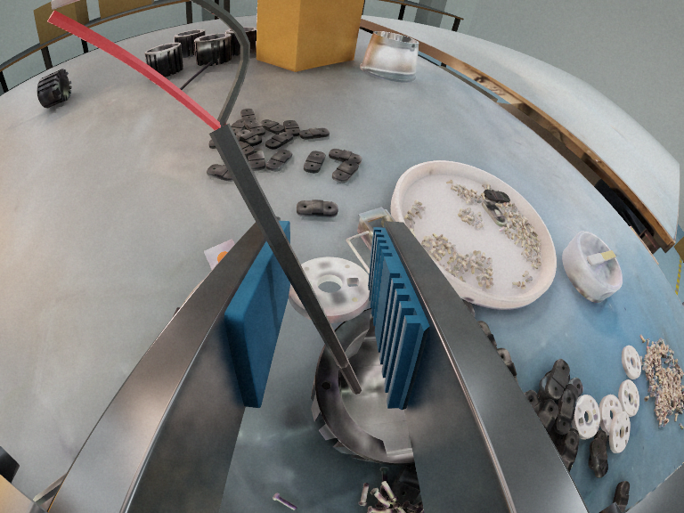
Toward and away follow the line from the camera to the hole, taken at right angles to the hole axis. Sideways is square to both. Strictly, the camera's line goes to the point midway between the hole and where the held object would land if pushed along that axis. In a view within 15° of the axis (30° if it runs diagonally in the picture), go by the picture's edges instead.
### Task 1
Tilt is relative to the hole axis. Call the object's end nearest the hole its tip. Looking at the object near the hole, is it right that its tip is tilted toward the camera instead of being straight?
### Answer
Yes

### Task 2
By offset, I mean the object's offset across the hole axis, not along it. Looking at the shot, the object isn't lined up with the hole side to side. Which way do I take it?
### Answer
Right

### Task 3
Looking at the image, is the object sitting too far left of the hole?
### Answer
Yes

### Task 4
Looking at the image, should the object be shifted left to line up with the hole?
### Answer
No

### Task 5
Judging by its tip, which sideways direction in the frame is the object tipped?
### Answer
Right

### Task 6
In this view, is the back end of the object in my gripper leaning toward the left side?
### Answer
Yes

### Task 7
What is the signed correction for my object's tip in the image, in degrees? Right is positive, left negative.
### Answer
-11°

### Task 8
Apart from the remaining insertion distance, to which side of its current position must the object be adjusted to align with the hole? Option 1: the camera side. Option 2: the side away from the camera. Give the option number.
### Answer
1
